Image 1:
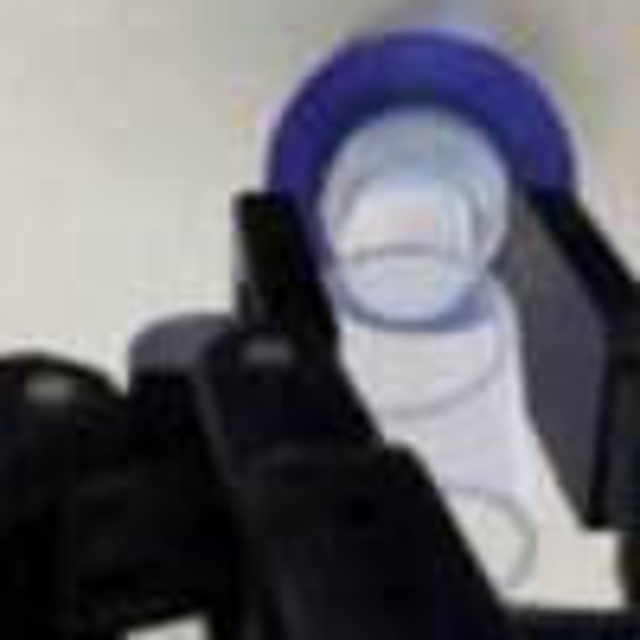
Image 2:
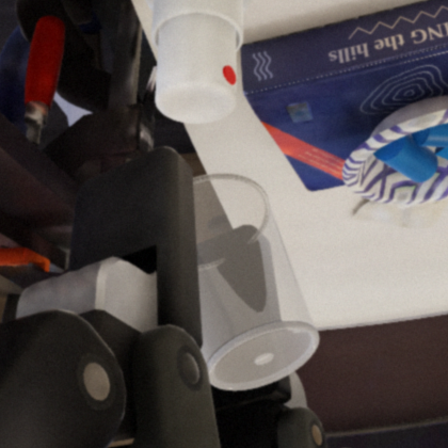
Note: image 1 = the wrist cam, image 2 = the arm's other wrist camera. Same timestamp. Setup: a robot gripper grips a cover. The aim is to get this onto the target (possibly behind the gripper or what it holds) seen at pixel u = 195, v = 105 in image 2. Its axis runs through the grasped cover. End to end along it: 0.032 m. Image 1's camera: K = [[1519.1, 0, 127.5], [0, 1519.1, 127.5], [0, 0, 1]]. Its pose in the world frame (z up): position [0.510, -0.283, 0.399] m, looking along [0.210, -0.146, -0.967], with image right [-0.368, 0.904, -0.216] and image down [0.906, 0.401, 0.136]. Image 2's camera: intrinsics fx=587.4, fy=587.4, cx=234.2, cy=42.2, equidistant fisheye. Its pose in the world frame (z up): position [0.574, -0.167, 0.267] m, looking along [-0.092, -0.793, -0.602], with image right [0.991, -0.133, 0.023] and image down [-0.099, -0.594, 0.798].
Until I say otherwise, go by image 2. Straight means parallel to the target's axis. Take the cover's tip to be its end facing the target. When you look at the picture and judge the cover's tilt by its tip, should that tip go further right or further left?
The tip should go further right.

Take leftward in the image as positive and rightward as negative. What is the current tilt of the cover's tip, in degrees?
16°

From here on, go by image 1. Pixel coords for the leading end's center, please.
(398, 332)

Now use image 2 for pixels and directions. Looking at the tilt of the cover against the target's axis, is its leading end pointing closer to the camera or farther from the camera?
Farther

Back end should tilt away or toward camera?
away

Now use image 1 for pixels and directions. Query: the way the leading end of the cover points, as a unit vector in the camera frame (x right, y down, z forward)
[0.02, -0.57, 0.82]

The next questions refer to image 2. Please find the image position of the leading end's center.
(205, 223)

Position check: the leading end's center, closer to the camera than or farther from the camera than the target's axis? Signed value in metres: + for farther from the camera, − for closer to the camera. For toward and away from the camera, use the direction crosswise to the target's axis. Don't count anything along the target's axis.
-0.002

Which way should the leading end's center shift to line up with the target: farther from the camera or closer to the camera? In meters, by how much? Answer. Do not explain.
Farther, 0.002 m

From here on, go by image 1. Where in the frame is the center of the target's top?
(404, 255)

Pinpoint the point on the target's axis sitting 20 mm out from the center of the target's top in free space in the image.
(398, 292)

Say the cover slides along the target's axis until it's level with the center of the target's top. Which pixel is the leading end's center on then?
(407, 276)

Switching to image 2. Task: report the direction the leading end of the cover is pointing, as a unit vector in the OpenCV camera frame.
[-0.32, -0.47, 0.82]

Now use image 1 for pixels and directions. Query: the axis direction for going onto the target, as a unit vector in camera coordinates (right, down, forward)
[0.22, -0.14, 0.97]

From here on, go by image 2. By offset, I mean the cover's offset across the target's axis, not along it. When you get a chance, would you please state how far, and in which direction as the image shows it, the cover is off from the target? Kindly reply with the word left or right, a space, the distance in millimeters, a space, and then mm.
right 2 mm

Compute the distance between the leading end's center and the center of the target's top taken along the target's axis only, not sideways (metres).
0.027 m

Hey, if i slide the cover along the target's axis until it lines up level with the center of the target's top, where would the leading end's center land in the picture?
(205, 101)

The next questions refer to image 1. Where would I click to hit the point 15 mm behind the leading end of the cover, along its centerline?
(416, 429)

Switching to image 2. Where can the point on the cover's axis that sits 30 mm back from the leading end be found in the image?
(261, 353)

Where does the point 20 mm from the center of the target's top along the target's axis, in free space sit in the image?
(194, 191)
